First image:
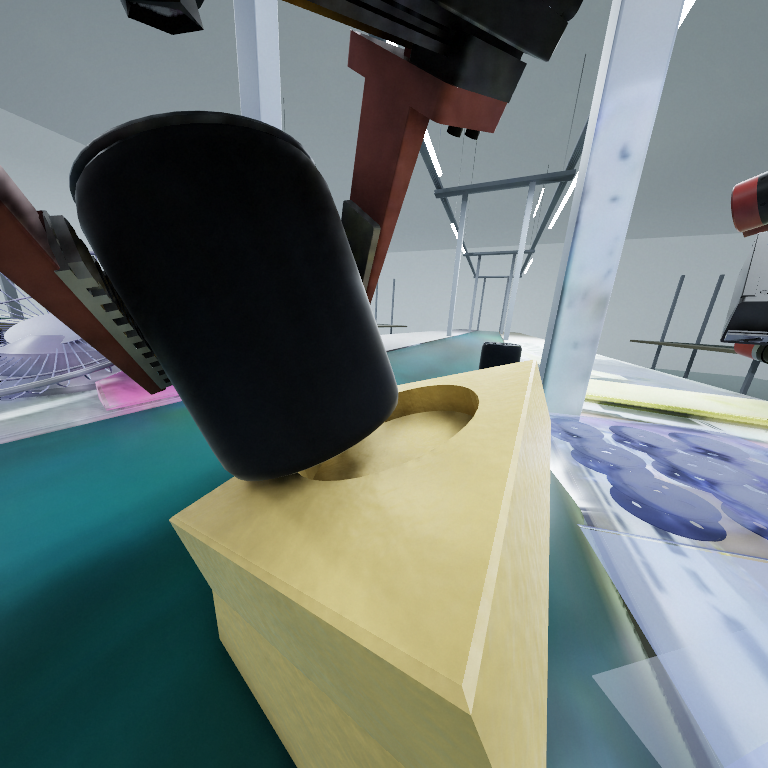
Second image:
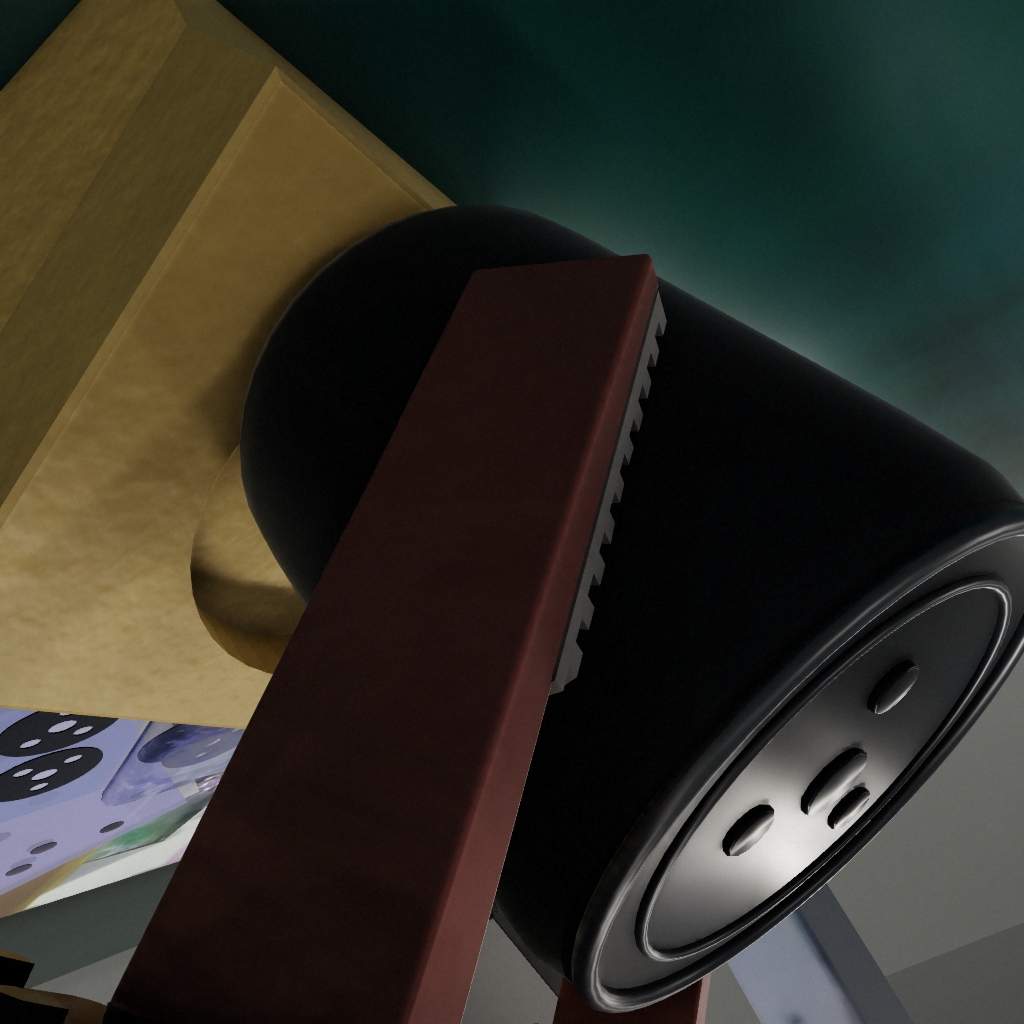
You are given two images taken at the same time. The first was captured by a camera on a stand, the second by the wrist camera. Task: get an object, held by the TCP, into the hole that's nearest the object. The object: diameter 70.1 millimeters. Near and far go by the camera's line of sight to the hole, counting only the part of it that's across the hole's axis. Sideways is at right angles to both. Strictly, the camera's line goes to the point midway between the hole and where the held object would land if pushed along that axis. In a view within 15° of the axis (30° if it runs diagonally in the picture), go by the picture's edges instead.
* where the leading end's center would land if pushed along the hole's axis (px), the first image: (325, 436)
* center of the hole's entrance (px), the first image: (384, 420)
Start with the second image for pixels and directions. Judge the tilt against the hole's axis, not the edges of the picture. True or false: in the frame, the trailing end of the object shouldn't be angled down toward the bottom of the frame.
True
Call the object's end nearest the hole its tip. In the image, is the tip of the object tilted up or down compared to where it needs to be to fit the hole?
up
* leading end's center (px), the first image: (321, 426)
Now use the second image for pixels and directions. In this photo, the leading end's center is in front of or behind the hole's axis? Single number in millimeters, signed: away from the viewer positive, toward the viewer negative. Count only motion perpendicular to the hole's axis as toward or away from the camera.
-15
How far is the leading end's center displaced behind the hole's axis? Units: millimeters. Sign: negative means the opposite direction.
-15
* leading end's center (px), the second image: (436, 407)
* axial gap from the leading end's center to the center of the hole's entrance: 5 mm
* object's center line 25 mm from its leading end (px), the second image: (519, 485)
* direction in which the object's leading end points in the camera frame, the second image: [-0.55, -0.54, 0.64]
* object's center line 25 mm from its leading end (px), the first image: (295, 369)
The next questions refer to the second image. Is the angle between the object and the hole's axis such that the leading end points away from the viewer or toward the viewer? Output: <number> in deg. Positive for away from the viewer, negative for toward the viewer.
2
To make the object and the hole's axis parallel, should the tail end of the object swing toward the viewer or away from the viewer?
away
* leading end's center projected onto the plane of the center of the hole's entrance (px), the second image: (421, 395)
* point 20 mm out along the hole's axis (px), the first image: (366, 372)
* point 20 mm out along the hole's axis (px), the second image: (444, 586)
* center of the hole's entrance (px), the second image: (384, 524)
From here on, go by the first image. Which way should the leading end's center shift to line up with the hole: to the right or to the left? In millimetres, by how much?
24 mm right
